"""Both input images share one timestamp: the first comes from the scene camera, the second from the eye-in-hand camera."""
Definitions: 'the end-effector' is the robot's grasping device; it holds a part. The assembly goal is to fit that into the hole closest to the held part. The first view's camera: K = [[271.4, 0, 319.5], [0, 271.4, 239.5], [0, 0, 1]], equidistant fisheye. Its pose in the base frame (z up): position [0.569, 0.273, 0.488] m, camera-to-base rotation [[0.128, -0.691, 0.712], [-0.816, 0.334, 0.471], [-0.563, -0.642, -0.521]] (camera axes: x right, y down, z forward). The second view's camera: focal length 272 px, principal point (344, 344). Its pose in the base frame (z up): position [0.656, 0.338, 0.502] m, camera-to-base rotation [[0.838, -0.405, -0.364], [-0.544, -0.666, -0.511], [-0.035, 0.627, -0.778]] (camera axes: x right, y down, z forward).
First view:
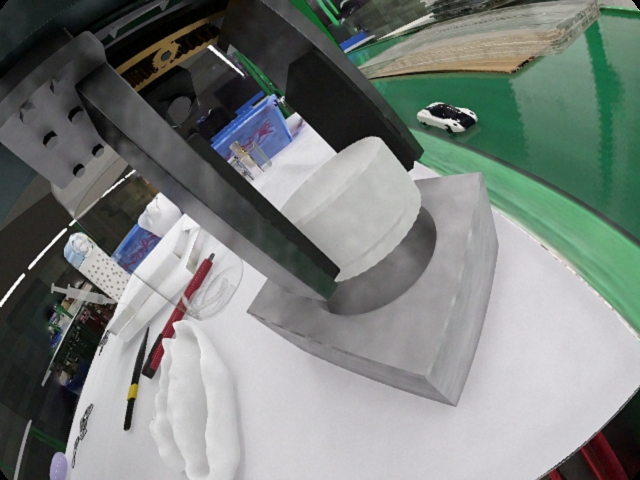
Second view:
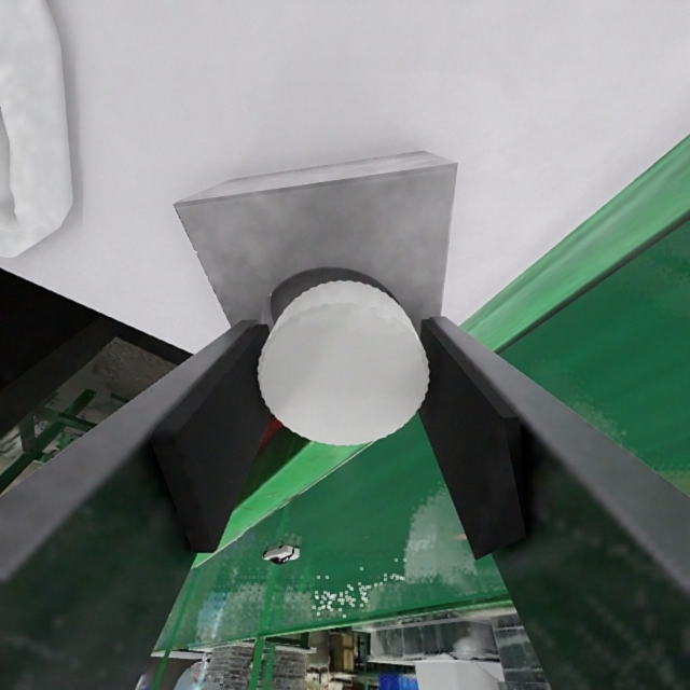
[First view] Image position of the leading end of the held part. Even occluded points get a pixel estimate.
(363, 228)
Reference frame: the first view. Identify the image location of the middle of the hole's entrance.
(366, 250)
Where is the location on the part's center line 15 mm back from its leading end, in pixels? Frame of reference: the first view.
(329, 190)
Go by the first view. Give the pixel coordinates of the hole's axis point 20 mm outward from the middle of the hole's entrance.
(328, 200)
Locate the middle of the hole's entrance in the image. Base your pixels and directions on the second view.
(333, 335)
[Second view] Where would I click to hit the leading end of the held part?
(344, 347)
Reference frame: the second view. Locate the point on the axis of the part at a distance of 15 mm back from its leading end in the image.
(343, 377)
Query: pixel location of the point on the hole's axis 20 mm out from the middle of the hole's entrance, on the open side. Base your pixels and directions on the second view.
(327, 385)
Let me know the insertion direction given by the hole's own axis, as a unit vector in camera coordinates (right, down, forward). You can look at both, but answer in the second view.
[0.04, -0.63, 0.78]
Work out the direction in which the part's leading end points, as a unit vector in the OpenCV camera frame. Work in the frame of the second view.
[0.01, -0.46, 0.89]
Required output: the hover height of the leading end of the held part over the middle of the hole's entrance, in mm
5.4 mm
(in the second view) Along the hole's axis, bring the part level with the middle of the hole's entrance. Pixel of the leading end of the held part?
(344, 336)
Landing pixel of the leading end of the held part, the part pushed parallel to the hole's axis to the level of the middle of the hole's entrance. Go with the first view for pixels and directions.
(372, 241)
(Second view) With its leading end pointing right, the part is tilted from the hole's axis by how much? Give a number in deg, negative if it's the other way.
0
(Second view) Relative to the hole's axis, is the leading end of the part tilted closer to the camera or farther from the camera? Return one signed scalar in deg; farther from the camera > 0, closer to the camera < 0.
+12
